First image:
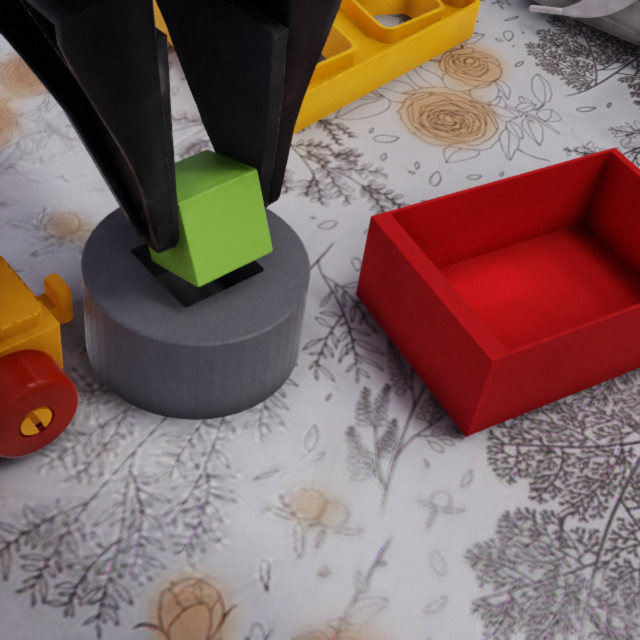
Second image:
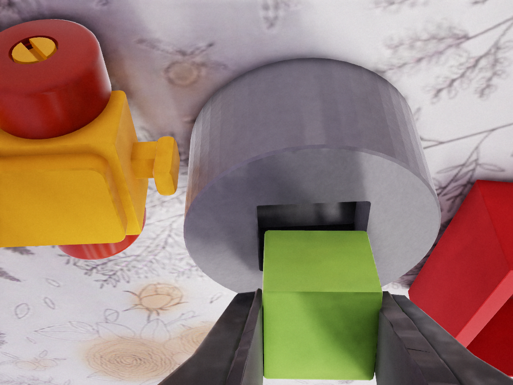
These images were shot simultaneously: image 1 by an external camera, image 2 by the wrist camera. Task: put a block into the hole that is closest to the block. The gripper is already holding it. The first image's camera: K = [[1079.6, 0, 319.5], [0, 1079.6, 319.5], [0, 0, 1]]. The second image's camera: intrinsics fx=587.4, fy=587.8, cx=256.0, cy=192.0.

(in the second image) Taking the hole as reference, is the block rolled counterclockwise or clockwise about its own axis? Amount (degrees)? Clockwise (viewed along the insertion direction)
clockwise, 1 degree
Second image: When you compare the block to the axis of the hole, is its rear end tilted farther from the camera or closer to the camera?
closer
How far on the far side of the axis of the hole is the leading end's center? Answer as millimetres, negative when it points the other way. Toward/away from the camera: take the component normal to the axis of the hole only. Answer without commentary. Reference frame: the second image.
+6.1
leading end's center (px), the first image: (212, 257)
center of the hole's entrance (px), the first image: (197, 260)
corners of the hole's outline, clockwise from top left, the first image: (129, 250), (208, 216), (265, 270), (185, 308)
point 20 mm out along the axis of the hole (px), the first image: (199, 206)
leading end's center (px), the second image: (314, 271)
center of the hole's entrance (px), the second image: (311, 238)
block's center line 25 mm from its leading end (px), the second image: (320, 338)
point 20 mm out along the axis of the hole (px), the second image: (318, 308)
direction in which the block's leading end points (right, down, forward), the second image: [0.03, -0.46, 0.89]
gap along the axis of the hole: 5.8 mm
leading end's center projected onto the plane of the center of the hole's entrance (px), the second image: (312, 252)
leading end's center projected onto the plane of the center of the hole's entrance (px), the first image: (211, 272)
